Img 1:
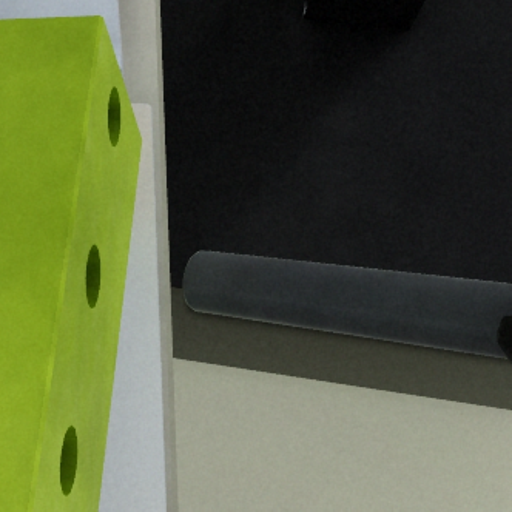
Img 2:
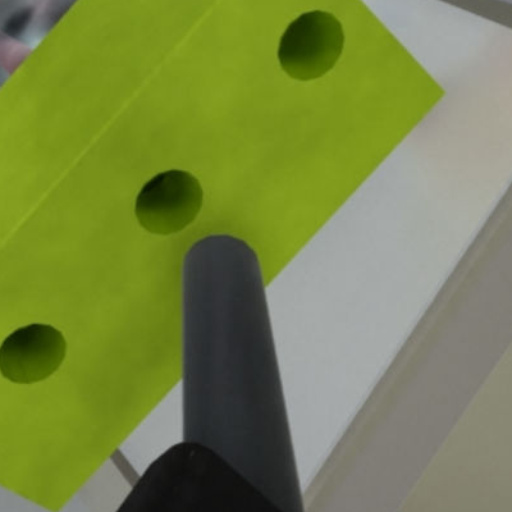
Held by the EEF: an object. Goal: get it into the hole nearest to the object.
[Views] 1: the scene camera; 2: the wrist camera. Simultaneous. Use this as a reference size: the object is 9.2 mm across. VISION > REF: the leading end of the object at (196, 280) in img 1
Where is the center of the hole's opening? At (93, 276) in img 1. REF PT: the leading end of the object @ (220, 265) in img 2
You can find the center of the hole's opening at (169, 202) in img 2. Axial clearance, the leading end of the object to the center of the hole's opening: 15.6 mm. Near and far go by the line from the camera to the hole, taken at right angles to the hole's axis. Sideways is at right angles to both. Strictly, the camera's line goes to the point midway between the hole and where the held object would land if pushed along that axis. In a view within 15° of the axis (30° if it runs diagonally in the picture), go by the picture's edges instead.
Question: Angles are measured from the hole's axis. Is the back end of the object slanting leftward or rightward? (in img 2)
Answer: It slants leftward.
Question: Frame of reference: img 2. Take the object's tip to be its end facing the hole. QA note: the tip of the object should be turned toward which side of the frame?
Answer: Left
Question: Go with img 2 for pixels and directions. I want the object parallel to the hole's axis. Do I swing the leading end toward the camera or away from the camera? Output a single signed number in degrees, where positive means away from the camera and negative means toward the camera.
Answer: -17
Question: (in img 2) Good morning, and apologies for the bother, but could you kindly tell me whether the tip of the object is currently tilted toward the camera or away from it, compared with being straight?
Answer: Away
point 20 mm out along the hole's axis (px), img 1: (226, 281)
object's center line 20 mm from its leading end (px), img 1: (325, 296)
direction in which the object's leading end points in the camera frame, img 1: [-0.75, -0.08, 0.65]
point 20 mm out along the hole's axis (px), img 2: (236, 287)
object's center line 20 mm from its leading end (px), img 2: (230, 370)
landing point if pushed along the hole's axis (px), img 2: (170, 202)
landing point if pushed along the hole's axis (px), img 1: (93, 276)
